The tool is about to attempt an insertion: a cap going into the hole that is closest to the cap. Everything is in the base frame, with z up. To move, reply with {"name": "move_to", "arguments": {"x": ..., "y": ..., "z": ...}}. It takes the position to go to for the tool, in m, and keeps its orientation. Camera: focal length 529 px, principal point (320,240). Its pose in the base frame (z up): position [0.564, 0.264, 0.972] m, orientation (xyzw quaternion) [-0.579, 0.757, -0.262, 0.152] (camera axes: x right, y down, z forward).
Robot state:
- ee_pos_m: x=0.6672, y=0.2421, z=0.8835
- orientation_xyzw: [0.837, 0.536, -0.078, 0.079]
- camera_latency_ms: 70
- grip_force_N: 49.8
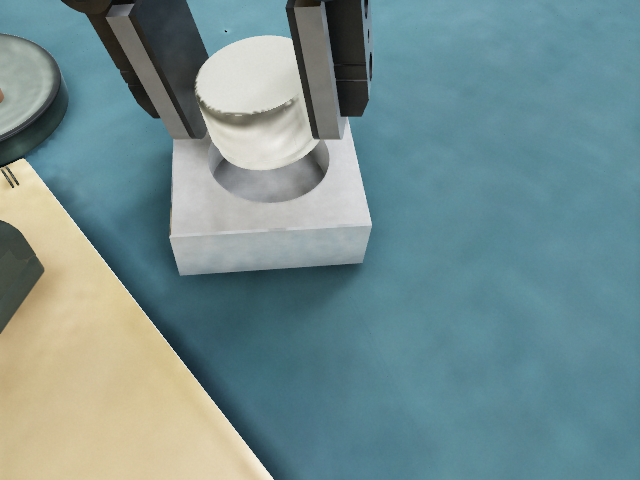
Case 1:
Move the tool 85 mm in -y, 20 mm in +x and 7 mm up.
{"name": "move_to", "arguments": {"x": 0.6872, "y": 0.1571, "z": 0.8905}}

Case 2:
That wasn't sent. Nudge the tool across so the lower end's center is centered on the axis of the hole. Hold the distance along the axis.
{"name": "move_to", "arguments": {"x": 0.6635, "y": 0.2435, "z": 0.8835}}
